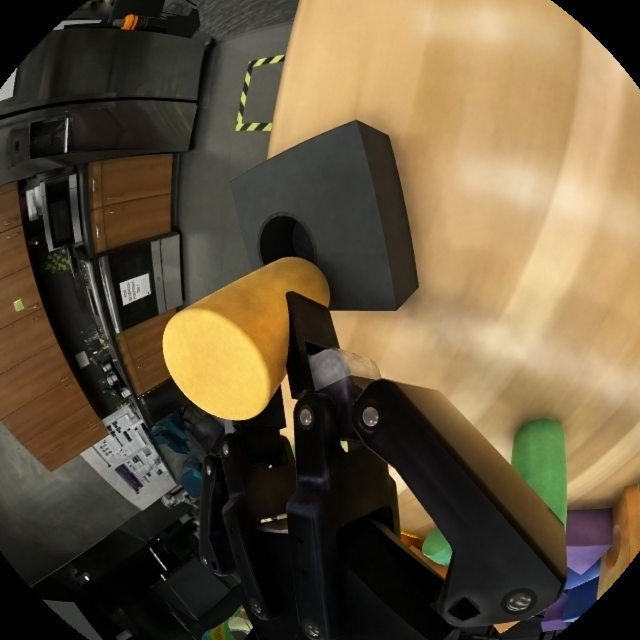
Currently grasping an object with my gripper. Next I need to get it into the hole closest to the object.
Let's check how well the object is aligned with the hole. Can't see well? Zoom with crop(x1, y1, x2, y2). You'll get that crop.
crop(80, 100, 440, 460)
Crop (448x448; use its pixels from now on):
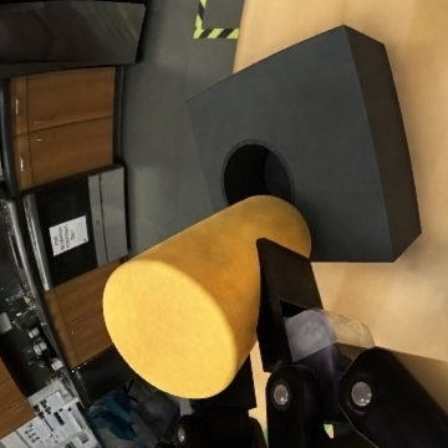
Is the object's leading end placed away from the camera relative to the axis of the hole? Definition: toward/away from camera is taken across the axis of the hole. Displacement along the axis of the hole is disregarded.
no
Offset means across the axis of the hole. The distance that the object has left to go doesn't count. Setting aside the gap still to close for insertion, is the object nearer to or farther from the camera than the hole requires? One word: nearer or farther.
nearer
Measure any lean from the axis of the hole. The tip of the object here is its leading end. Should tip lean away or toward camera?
toward
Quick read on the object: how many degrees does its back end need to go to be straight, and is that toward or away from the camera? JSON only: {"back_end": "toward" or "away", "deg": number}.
{"back_end": "away", "deg": 21}
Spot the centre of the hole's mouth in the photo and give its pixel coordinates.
(254, 188)
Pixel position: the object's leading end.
(266, 240)
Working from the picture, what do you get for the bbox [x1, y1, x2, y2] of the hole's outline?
[224, 143, 291, 230]
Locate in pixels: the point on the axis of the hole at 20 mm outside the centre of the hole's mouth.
(220, 199)
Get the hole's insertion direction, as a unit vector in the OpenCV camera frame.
[0.57, -0.39, 0.72]
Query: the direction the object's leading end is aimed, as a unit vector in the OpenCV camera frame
[0.24, -0.38, 0.89]
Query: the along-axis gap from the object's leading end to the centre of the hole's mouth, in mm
8.2
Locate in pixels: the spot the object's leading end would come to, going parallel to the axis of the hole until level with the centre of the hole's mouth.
(278, 234)
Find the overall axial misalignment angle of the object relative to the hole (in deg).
22
